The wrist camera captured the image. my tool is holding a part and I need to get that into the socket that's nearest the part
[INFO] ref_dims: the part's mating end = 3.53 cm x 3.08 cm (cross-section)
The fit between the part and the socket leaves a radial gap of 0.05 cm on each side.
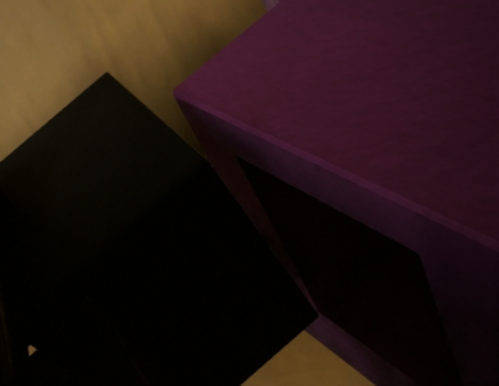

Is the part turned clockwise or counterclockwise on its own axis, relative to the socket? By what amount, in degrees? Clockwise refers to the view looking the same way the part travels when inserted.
clockwise, 1 degree
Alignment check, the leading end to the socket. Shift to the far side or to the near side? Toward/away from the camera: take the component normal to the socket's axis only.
near side
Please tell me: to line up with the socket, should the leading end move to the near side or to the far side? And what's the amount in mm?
near side, 2.6 mm
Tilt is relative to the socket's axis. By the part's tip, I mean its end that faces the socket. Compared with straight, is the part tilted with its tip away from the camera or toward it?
It's tilted with its tip toward the camera.
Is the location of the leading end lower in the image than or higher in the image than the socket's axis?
higher
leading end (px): (214, 192)
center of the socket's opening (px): (354, 288)
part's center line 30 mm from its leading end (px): (55, 331)
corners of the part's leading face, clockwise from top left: (107, 71), (209, 156), (323, 316), (217, 214)
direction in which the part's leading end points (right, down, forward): [0.75, -0.66, 0.03]
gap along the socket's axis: 4.5 mm
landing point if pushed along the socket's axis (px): (237, 172)
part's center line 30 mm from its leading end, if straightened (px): (51, 334)
